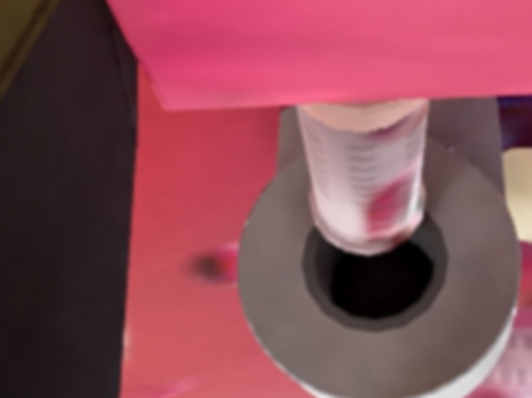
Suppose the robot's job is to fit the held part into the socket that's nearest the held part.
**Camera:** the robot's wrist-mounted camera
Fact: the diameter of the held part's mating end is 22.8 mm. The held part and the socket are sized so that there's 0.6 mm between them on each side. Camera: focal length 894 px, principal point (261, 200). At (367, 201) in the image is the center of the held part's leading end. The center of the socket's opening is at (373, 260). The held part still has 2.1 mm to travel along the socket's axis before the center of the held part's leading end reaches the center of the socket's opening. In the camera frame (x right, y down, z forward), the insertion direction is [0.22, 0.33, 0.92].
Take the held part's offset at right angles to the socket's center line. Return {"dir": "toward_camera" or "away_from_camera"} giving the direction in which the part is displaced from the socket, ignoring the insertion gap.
{"dir": "away_from_camera"}
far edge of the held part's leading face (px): (349, 151)
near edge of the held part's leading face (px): (385, 253)
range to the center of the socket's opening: 18.2 cm
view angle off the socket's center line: 16°
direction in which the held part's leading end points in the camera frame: [0.13, 0.34, 0.93]
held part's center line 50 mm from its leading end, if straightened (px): (331, 94)
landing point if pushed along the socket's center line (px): (368, 204)
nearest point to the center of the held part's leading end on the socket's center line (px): (372, 257)
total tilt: 5°
